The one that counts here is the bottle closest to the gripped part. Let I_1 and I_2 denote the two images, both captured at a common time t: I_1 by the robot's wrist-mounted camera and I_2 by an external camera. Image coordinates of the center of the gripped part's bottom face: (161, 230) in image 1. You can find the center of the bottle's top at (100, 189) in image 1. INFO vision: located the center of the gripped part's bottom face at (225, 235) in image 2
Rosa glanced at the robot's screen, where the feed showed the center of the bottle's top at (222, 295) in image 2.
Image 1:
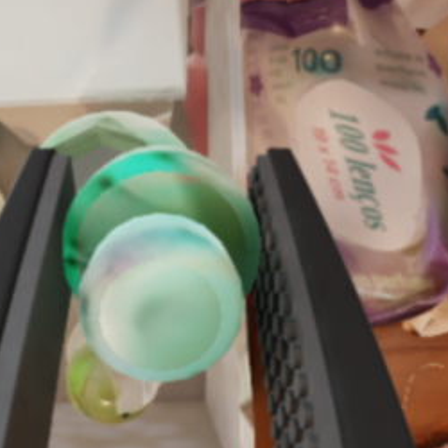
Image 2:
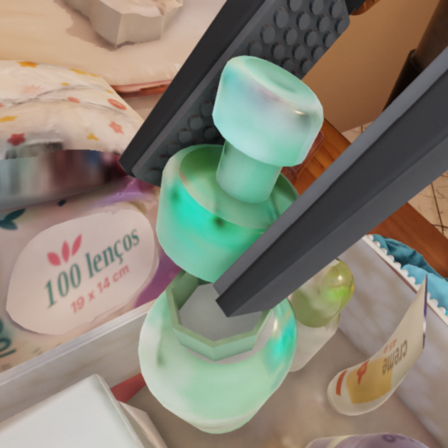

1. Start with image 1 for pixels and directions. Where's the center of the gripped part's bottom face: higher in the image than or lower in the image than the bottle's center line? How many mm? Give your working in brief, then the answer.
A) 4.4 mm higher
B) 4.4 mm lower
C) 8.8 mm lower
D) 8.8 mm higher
Lower end at (161, 230), bottle at (100, 189)
Gap along the axis ≈ 5.7 mm
Pushed straight on, it lands at (160, 231)
Its miss has a component of 41.6 px toward the bottom of the picture
Scale that way ≈ 4.75 px/mm
Offset = 41.6 / 4.75 = 8.8 mm
=> C
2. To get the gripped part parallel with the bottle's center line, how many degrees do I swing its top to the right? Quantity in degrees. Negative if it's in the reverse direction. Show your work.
Lower end at (161, 230)
30 mm back along its center line: (160, 282)
If it were straight, that would be at (166, 223)
The difference has a component of 5.8 px to the left
At about 7.45 px/mm, that's 5.8 / 7.45 = 0.8 mm
Its top leans asin(0.8 / 30) = 2° that way, so its lower end points to the right
=> 2
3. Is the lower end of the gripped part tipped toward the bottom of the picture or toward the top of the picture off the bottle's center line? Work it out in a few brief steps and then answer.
Lower end at (161, 230)
30 mm back along its center line: (160, 282)
If it were straight, that would be at (166, 223)
The difference has a component of 59.2 px toward the bottom of the picture
At about 7.42 px/mm, that's 59.2 / 7.42 = 8.0 mm
Its top leans asin(8.0 / 30) = 15° that way, so its lower end points toward the top of the picture
=> up
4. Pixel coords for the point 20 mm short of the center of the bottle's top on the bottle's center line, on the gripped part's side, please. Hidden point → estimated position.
(88, 175)
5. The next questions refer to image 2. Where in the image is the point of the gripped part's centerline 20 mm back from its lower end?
(246, 178)
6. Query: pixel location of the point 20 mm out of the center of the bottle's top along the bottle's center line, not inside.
(220, 254)
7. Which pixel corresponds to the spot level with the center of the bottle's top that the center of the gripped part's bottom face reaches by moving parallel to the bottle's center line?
(225, 247)
